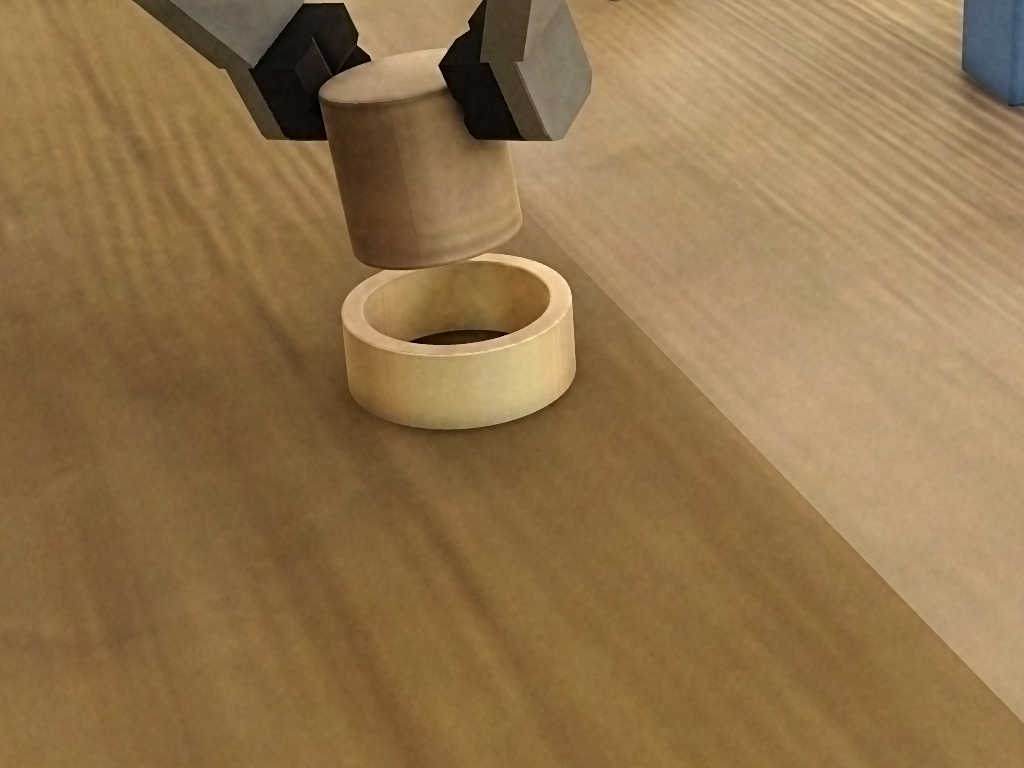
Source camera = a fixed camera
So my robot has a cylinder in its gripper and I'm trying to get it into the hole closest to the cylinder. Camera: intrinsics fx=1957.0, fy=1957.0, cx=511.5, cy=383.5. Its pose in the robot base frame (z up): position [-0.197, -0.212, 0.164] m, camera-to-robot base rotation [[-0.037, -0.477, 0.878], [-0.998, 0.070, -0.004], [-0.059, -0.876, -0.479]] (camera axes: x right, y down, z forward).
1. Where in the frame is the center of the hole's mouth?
[456, 301]
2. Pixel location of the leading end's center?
[438, 238]
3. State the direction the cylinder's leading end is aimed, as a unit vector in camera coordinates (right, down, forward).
[0.17, 0.90, 0.40]
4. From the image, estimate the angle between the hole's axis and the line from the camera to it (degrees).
64 deg
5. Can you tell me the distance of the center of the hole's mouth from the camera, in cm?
34.1 cm
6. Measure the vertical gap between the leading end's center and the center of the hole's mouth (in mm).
13.8 mm
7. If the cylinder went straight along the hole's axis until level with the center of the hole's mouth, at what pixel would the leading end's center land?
[444, 311]
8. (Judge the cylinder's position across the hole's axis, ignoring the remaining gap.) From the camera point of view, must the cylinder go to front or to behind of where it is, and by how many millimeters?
To behind, 3.6 mm
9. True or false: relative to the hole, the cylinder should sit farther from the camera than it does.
True
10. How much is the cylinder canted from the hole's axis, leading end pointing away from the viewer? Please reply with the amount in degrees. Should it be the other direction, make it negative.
-5
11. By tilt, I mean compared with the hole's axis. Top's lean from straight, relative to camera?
5° away from the camera.
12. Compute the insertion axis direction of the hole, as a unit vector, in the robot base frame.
[0.00, 0.00, -1.00]
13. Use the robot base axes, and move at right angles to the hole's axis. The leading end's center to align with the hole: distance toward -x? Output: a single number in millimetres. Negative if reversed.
-3.7
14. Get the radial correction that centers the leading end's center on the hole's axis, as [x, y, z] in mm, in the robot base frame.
[3.7, -2.1, 0.0]
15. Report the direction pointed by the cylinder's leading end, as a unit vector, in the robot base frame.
[-0.08, -0.11, -0.99]
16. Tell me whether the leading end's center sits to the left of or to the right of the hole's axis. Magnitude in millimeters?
Left, 2.2 mm
